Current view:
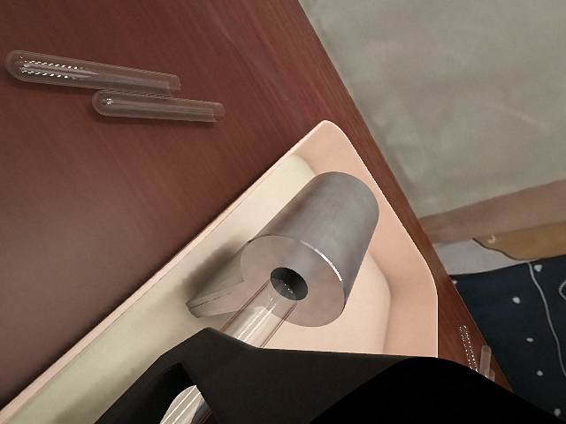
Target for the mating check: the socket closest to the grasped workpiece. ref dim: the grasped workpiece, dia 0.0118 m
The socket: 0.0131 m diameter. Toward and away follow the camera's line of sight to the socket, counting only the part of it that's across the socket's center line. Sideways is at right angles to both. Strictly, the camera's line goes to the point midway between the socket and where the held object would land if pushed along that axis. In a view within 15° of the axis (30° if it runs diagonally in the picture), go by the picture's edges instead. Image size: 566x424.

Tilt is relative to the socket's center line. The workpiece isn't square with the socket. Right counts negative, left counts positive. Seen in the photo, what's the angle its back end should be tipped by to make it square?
-6.6°
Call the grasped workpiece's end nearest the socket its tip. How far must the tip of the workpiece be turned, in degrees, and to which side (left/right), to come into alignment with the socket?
6.6 degrees, left
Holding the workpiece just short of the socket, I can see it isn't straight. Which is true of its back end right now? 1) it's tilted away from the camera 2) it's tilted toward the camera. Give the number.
1
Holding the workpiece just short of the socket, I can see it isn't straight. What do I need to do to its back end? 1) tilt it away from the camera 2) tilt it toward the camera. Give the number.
2
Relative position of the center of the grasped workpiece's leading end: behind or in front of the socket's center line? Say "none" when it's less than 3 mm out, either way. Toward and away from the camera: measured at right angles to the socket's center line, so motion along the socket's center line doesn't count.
none
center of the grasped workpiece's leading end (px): (281,293)
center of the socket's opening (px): (288,284)
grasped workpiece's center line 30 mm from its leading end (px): (211,373)
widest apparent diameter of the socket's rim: 42 px
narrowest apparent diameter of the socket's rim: 27 px
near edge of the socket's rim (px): (296,272)
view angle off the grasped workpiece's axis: 56.7°
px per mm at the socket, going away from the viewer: 2.1
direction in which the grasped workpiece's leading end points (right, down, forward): [0.56, -0.45, 0.70]
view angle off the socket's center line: 49.6°
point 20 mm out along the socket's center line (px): (256,333)
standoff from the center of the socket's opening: 2.8 mm
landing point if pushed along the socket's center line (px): (285,287)
